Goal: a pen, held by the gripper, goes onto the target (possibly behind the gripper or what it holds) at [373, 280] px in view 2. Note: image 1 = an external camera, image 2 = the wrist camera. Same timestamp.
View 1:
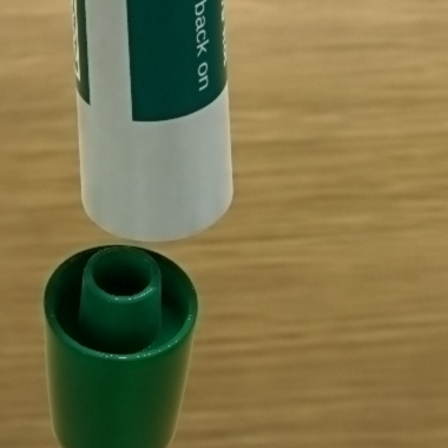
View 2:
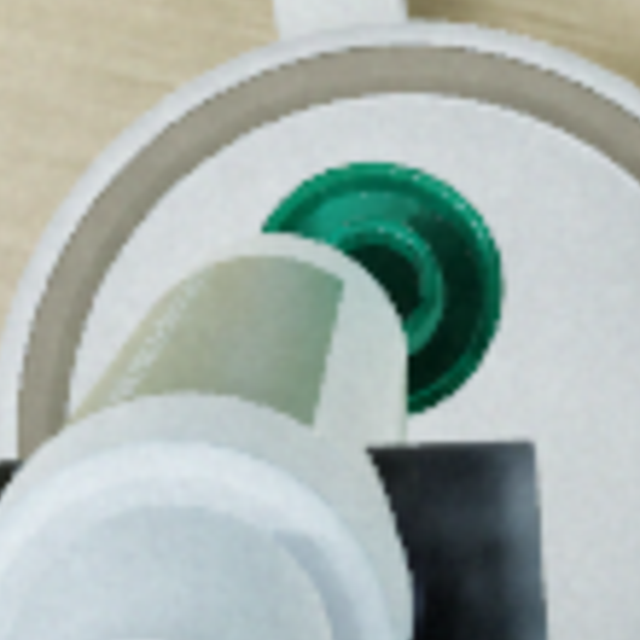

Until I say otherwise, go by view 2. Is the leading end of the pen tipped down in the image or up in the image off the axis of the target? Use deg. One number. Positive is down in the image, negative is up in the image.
-12

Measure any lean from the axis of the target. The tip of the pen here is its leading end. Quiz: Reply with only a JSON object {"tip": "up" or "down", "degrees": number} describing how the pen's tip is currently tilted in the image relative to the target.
{"tip": "up", "degrees": 12}

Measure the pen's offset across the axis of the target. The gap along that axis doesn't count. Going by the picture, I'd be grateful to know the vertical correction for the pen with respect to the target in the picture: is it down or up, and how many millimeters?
Up, 6 mm

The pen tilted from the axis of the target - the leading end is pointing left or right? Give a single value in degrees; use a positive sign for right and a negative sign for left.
0
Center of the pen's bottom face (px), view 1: (157, 198)
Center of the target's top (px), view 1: (122, 273)
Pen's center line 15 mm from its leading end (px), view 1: (152, 97)
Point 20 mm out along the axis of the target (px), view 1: (127, 159)
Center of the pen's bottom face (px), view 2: (273, 366)
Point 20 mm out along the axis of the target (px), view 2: (369, 243)
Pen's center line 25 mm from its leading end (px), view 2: (257, 415)
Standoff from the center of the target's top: 4 mm
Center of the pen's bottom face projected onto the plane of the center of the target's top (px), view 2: (276, 372)
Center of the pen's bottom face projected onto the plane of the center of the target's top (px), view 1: (156, 222)
